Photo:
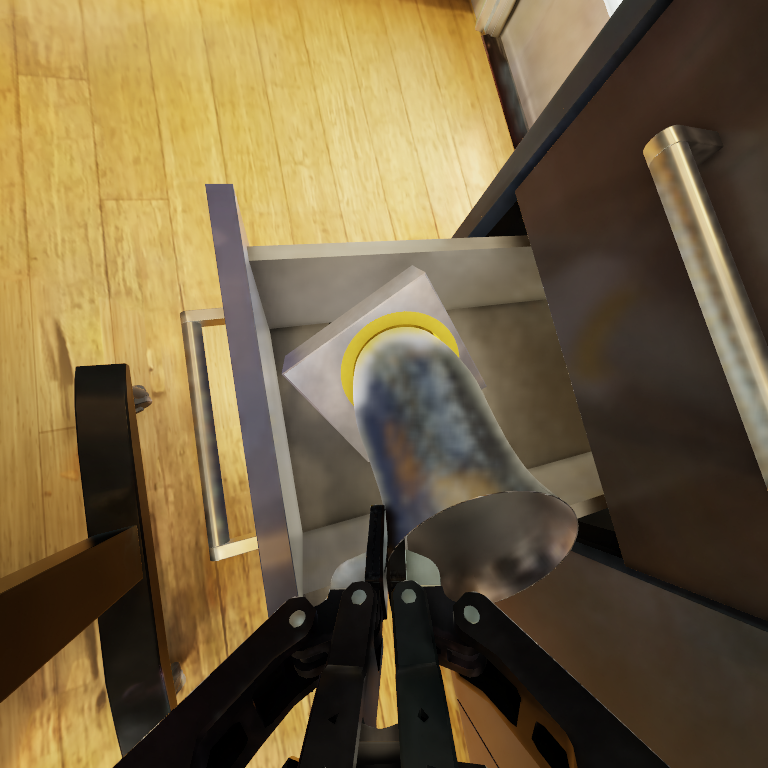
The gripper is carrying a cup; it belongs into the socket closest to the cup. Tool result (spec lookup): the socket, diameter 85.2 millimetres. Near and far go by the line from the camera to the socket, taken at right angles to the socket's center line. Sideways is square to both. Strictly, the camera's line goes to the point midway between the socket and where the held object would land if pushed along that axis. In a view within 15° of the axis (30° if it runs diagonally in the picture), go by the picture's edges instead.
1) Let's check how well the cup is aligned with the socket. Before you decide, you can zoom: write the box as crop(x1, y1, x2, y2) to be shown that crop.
crop(210, 230, 570, 590)
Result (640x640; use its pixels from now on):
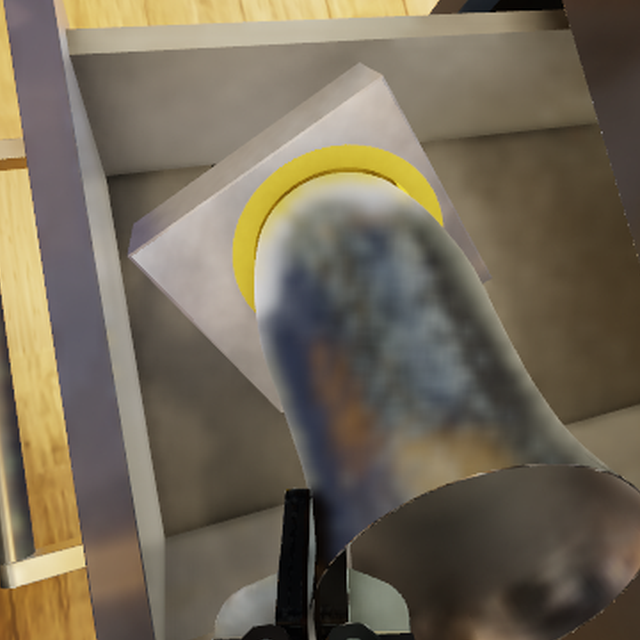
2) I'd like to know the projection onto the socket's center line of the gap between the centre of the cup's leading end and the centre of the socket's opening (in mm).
13.6
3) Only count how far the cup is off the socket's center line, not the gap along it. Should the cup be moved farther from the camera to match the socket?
Yes
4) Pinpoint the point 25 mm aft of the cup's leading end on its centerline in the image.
(353, 279)
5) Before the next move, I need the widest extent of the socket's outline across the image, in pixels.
174
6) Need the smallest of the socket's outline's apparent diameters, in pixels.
150
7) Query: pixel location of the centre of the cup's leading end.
(341, 251)
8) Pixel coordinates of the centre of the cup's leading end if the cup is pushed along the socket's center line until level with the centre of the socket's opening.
(334, 239)
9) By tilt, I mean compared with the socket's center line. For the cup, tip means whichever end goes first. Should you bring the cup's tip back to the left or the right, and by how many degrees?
The left, 3.0°
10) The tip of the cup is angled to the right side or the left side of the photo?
It is angled to the right side.
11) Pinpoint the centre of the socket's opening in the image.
(340, 251)
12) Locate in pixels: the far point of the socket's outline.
(374, 312)
